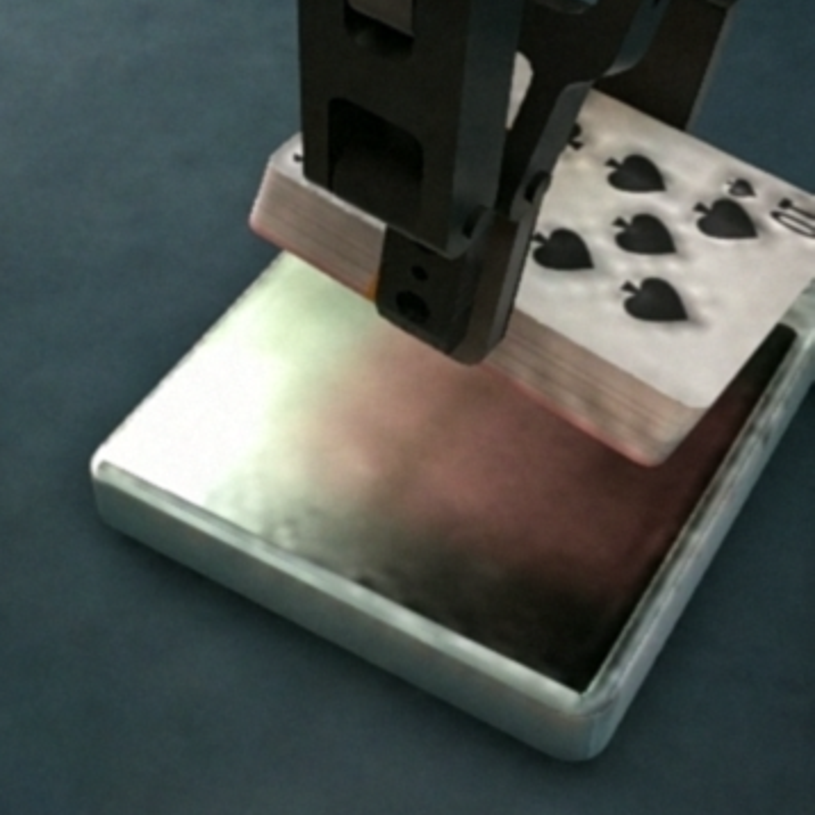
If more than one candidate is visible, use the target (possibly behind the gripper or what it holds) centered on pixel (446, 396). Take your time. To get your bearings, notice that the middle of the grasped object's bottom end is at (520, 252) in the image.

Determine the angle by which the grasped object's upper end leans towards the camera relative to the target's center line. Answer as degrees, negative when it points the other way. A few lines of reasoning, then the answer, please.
Bottom at (520, 252)
10 mm back along its center line: (532, 213)
If it were straight, that would be at (524, 210)
The difference has a component of 2.6 px closer to the camera
At about 3.52 px/mm, that's 2.6 / 3.52 = 0.7 mm
Its upper end leans asin(0.7 / 10) = 4° that way, so its bottom points farther from the camera
Answer: 4
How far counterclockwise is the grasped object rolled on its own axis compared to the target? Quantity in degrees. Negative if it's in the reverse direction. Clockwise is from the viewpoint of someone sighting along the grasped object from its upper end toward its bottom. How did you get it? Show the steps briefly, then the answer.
Across its bottom, its midline runs from (332, 147) to (737, 372)
Matched to the target, that would run from (321, 157) to (746, 359)
So it's rolled about 5° clockwise
Answer: -5
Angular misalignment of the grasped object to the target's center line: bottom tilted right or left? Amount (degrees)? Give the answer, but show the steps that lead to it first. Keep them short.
Bottom at (520, 252)
10 mm back along its center line: (532, 213)
If it were straight, that would be at (524, 210)
The difference has a component of 8.4 px right
At about 5.77 px/mm, that's 8.4 / 5.77 = 1.5 mm
Its upper end leans asin(1.5 / 10) = 9° that way, so its bottom points left
Answer: Left, 9°
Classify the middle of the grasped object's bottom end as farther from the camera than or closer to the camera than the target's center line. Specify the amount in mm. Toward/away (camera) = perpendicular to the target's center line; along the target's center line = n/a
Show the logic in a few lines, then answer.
Bottom at (520, 252), target at (446, 396)
Gap along the axis ≈ 23.9 mm
Pushed straight on, it lands at (512, 343)
Its miss has a component of 56.7 px farther from the camera
Scale that way ≈ 3.66 px/mm
Offset = 56.7 / 3.66 = 15.5 mm
Answer: Farther, 15.5 mm
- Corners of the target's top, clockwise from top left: (356, 181), (800, 328), (576, 706), (92, 463)
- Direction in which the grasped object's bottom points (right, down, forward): [0.01, 0.65, 0.76]
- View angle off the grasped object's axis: 46°
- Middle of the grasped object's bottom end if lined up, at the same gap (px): (450, 304)
